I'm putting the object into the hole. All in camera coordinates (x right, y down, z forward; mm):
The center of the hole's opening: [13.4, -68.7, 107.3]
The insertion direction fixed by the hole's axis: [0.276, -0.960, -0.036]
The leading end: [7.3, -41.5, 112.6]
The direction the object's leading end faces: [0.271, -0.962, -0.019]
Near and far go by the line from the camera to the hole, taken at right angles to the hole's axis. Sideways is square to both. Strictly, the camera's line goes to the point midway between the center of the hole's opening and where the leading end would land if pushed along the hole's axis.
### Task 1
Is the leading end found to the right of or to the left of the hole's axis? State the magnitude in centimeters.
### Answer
0.19 cm right

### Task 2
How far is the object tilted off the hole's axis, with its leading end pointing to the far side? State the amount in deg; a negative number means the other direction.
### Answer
1

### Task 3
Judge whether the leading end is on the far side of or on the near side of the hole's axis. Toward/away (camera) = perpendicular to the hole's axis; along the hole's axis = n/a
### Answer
far side

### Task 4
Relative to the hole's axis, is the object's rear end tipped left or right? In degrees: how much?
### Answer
0 degrees
